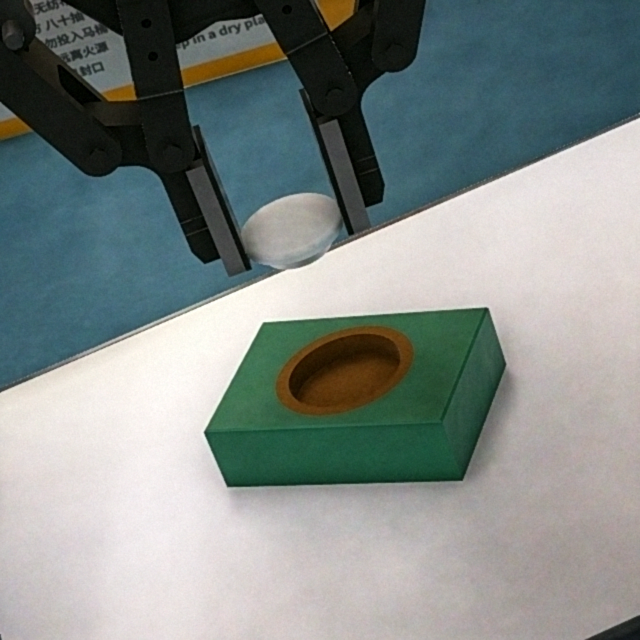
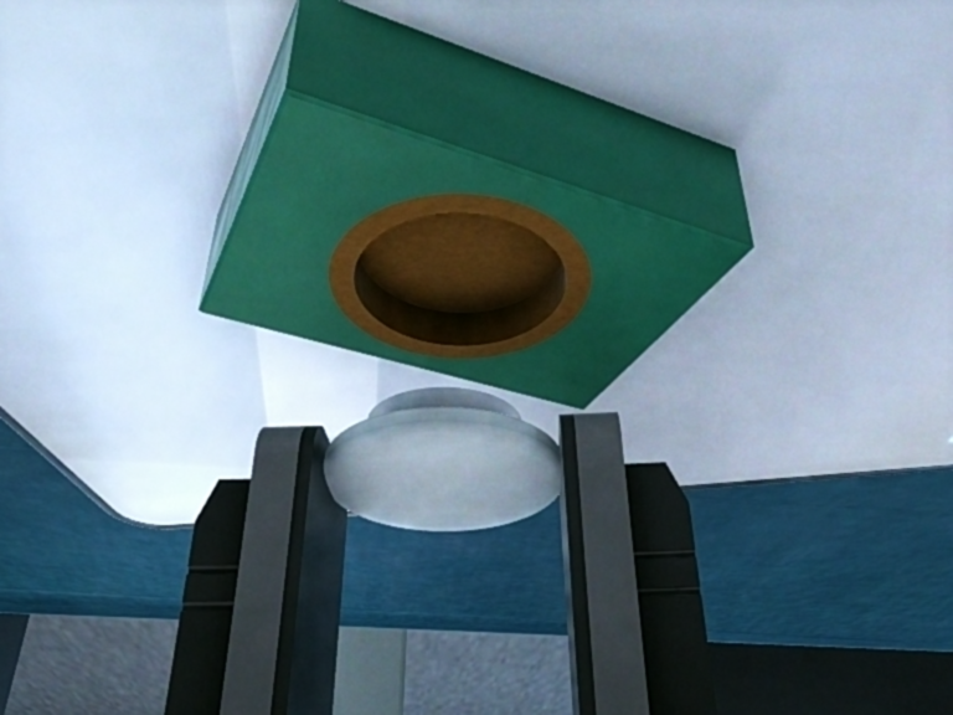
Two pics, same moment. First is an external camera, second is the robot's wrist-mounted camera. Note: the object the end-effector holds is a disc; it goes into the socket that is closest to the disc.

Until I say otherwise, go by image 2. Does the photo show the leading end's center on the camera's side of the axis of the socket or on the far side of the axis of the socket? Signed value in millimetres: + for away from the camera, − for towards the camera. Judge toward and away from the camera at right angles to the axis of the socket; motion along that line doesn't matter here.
-14
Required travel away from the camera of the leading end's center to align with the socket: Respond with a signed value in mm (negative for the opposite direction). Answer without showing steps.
14
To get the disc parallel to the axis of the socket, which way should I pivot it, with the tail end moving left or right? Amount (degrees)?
Left, 1 degree
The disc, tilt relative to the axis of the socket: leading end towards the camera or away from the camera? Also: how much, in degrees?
Towards, 3 degrees
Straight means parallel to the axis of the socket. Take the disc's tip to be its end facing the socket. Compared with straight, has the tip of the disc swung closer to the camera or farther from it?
closer
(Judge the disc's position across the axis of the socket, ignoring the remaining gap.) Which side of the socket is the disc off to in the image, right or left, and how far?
Left, 2 mm
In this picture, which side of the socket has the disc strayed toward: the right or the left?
It has strayed toward the left.
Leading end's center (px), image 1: (298, 247)
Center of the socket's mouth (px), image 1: (344, 369)
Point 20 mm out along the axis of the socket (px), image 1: (322, 312)
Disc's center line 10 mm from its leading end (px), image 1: (288, 219)
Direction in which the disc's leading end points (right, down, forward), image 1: [0.28, 0.77, 0.58]
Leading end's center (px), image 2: (444, 424)
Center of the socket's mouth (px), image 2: (460, 284)
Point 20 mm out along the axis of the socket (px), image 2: (458, 394)
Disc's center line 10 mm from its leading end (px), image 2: (443, 499)
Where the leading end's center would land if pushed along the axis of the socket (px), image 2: (449, 222)
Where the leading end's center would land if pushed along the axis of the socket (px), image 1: (334, 343)
